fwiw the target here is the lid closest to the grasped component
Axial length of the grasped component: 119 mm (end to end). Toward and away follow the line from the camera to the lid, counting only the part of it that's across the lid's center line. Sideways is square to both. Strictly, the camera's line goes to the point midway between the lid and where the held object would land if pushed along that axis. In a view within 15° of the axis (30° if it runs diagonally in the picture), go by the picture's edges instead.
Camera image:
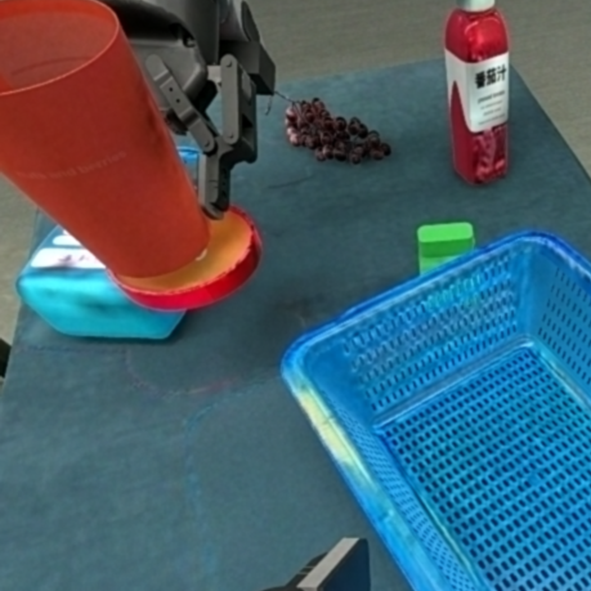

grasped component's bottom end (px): (157, 240)
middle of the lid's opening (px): (180, 243)
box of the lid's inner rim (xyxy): [108, 201, 249, 292]
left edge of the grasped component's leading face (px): (103, 263)
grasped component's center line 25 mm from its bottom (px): (134, 209)
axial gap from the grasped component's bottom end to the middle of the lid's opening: 10.7 mm
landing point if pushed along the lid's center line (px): (166, 252)
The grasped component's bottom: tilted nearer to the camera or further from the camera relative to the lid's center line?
further
